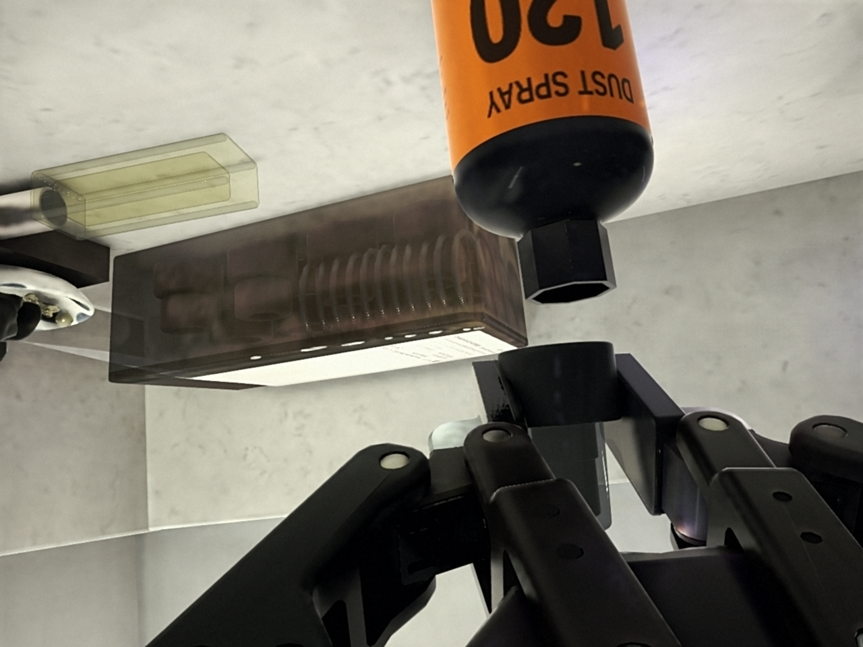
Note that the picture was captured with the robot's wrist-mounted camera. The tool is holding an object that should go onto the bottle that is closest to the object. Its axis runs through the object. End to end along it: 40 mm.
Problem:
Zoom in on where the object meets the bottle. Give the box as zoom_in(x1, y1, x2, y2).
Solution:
zoom_in(370, 230, 710, 570)
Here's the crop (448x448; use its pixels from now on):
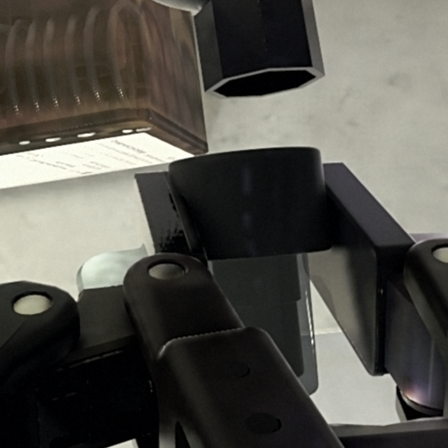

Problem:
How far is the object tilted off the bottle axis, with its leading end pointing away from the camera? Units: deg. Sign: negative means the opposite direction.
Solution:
-4

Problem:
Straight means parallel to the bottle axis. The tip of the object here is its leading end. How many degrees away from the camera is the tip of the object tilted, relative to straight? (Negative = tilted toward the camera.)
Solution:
-4°

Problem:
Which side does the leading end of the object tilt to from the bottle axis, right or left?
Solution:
right

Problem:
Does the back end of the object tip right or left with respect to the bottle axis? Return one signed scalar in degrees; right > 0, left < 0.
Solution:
-2

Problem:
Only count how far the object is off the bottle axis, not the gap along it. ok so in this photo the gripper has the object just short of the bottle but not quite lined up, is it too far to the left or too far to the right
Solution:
too far to the left

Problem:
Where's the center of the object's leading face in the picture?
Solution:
(243, 155)

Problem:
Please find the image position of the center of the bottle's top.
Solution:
(263, 84)

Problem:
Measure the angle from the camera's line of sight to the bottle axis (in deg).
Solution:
77

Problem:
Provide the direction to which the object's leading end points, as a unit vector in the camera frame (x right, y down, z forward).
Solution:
[-0.08, -0.99, 0.13]

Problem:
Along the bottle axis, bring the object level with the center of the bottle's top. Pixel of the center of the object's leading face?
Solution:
(232, 88)

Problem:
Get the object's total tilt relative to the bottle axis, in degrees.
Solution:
5
